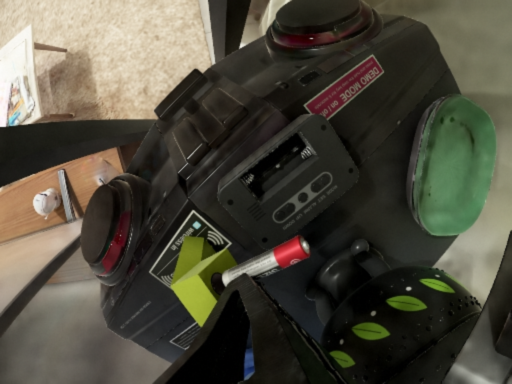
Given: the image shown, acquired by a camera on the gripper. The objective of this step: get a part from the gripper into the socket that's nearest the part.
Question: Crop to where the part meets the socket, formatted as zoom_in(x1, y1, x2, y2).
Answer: zoom_in(180, 230, 290, 340)
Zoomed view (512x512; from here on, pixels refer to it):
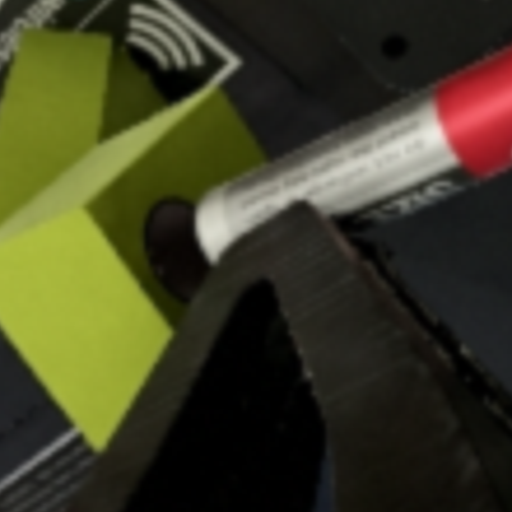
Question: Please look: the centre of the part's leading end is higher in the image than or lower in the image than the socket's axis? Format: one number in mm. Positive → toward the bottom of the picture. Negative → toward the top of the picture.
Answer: 0.0
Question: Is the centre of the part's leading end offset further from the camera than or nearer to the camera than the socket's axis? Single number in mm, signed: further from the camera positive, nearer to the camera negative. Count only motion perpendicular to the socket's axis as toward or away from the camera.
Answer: -3.0
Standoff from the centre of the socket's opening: 8.7 mm
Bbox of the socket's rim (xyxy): [149, 203, 222, 299]
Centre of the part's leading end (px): (226, 235)
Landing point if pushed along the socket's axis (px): (170, 257)
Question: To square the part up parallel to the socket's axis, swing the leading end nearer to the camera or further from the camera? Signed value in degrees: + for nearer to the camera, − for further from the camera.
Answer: -2
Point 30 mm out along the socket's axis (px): (397, 161)
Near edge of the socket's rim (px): (154, 264)
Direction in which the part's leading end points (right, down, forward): [-0.79, 0.50, 0.36]
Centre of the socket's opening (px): (186, 251)
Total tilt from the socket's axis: 2°
